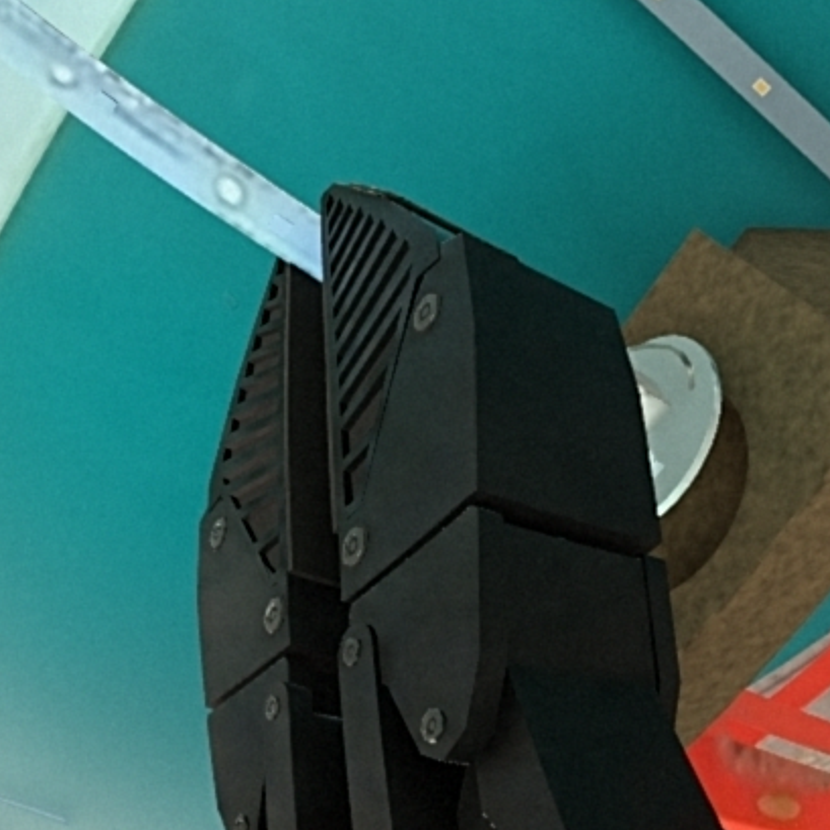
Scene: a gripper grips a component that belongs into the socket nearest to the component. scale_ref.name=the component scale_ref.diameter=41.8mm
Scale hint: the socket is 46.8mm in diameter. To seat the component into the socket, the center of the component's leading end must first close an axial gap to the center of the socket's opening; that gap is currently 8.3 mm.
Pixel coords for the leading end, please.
x=639, y=437

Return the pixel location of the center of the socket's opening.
x=651, y=486

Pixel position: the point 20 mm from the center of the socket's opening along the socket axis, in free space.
x=576, y=453

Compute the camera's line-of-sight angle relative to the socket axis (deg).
48 degrees

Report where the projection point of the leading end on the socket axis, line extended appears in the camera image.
x=621, y=473

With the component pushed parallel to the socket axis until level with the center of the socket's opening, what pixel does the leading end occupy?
x=669, y=451

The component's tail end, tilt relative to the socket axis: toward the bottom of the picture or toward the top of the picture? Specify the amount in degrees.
up, 3 degrees

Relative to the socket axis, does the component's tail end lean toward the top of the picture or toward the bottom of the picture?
up

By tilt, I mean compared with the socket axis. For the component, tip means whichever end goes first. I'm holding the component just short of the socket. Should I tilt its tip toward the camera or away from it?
Away from the camera.

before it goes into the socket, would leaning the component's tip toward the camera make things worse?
yes

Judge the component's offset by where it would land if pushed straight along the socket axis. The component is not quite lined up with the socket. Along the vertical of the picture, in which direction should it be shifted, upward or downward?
Downward

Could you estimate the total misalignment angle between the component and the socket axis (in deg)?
6 degrees
